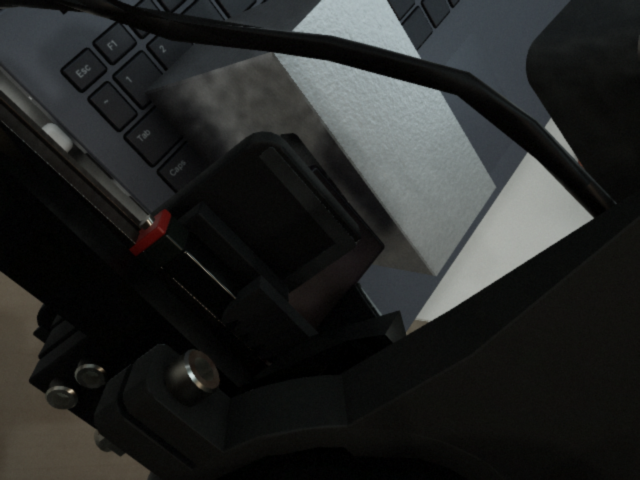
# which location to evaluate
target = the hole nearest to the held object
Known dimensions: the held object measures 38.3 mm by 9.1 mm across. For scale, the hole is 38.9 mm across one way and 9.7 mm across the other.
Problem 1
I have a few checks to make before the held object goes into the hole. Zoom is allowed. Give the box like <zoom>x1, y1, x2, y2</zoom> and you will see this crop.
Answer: <zoom>210, 90, 460, 340</zoom>
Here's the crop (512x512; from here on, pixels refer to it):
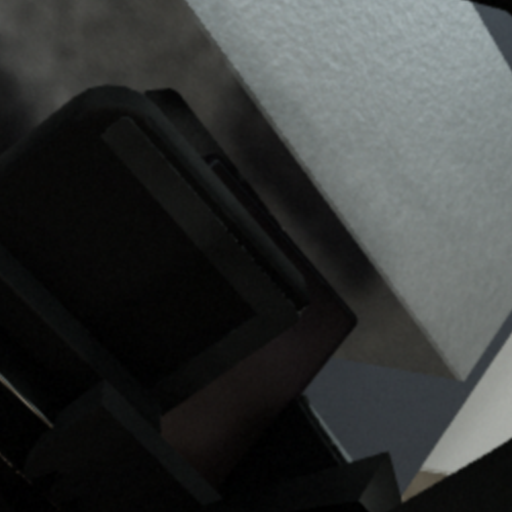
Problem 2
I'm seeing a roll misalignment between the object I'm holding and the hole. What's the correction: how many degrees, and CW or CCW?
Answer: 6° CW
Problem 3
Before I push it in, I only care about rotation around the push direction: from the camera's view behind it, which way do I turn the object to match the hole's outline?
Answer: Clockwise
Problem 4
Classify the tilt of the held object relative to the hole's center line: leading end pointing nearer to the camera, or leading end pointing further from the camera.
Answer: nearer
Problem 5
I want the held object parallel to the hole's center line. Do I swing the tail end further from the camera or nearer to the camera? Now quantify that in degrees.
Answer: nearer, 3 deg
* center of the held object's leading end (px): [279, 237]
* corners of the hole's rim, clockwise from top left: [139, 91], [174, 87], [312, 266], [275, 262]
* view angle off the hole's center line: 65 deg
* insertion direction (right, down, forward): [0.58, -0.74, 0.35]
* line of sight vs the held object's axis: 69 deg
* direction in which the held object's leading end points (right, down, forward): [0.62, -0.73, 0.29]
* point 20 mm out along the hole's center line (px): [153, 272]
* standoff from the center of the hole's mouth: 0.0031 m
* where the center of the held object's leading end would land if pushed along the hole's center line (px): [290, 223]
